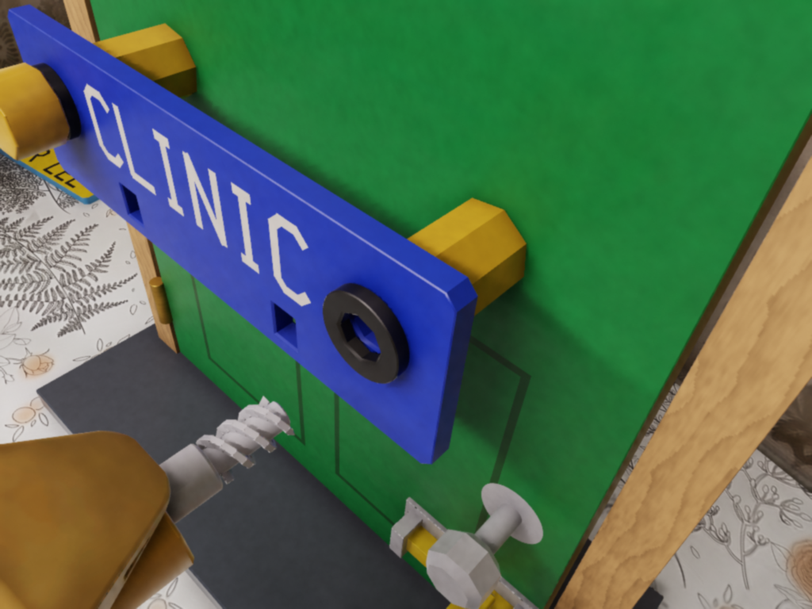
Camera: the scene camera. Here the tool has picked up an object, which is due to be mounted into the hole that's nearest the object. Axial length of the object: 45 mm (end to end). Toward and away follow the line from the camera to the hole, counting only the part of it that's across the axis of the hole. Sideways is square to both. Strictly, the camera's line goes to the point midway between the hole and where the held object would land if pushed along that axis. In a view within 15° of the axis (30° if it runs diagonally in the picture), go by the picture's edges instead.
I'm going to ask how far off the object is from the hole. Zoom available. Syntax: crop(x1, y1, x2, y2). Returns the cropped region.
crop(130, 220, 470, 560)
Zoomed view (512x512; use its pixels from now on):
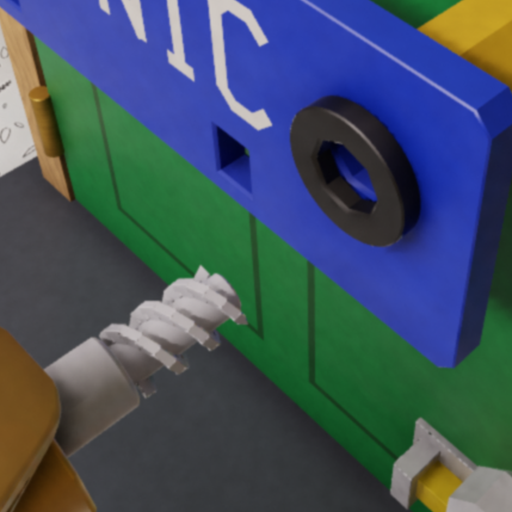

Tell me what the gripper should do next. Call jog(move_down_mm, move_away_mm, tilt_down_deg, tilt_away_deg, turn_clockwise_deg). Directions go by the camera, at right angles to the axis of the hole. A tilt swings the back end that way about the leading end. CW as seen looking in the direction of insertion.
jog(-3.3, 0.2, 1, -5, 0)

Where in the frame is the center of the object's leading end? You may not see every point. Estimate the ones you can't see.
[228, 291]

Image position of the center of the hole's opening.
[343, 179]

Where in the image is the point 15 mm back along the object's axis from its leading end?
[132, 359]

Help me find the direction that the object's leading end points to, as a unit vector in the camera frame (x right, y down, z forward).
[0.72, -0.49, 0.48]

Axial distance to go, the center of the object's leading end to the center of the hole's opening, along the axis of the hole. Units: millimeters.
24.2 mm

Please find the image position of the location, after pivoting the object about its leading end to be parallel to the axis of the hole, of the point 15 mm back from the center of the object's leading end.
[135, 359]

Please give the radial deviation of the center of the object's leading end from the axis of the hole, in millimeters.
3.3
